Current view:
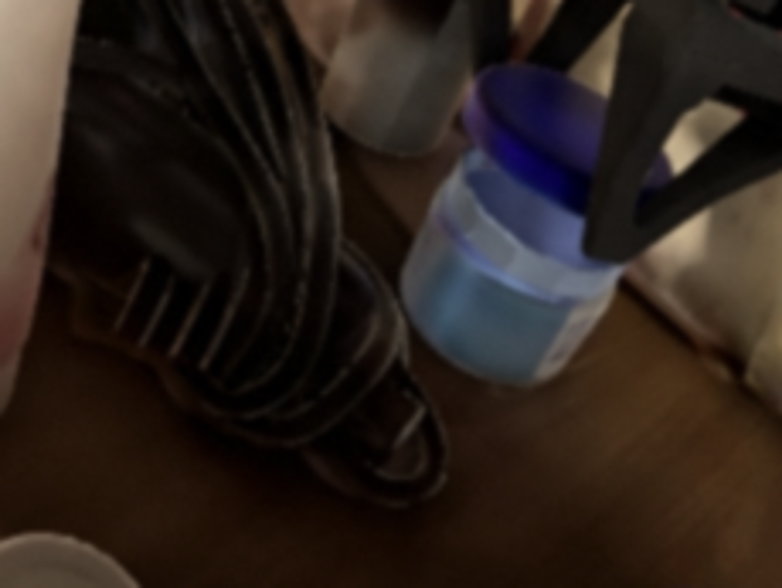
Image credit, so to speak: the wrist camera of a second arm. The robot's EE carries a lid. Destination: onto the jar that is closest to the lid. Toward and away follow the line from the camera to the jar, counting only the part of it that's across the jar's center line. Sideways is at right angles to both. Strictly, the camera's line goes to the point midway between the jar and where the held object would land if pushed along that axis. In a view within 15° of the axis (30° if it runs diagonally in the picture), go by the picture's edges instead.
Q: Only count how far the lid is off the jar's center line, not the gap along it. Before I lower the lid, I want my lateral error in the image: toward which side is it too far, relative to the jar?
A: The left.

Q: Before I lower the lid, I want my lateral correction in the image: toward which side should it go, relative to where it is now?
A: The right.

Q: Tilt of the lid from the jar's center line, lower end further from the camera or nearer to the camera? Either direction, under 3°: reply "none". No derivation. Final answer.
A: nearer

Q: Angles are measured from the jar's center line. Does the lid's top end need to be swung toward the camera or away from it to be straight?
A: The top end needs to be swung toward the camera.

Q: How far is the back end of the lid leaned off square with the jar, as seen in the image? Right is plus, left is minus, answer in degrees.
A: -4°

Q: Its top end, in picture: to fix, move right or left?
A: right
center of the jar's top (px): (548, 203)
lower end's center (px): (562, 162)
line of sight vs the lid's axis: 64°
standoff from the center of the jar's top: 16 mm
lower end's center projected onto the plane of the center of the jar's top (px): (539, 203)
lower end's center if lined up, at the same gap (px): (571, 162)
